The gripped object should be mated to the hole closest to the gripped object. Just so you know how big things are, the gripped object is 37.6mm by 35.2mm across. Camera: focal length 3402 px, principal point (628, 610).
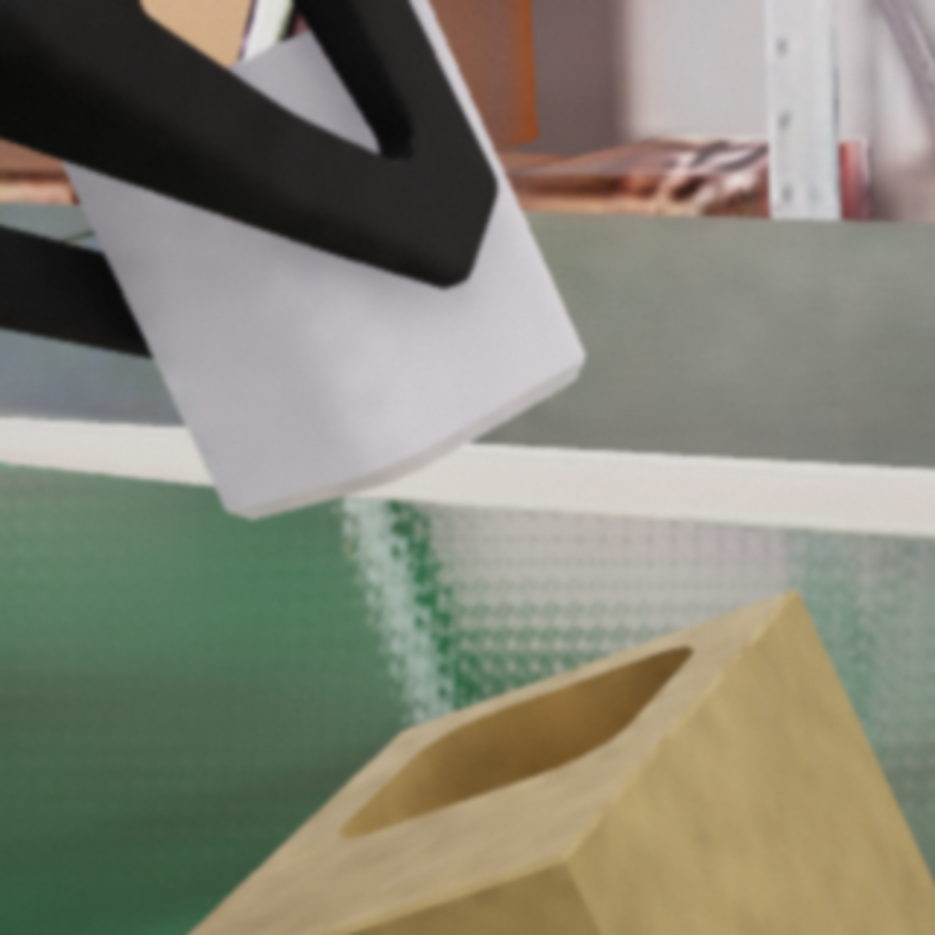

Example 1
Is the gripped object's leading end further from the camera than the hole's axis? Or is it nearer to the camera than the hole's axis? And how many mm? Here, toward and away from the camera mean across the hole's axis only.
3.3 mm further
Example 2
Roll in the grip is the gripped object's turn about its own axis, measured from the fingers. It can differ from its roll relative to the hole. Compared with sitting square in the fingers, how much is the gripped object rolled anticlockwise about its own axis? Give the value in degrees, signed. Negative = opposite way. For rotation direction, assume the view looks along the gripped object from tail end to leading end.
-8
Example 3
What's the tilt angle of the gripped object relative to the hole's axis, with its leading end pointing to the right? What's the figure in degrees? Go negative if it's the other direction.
-1
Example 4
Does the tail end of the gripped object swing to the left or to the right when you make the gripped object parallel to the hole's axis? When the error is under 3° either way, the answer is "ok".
ok
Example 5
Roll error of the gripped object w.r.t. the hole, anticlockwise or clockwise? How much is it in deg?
25° clockwise
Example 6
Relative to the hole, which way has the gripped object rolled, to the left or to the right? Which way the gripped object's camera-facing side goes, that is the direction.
Left
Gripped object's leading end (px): (411, 448)
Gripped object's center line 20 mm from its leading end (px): (338, 288)
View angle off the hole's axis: 78°
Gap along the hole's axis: 35.4 mm
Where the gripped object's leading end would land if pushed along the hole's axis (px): (544, 721)
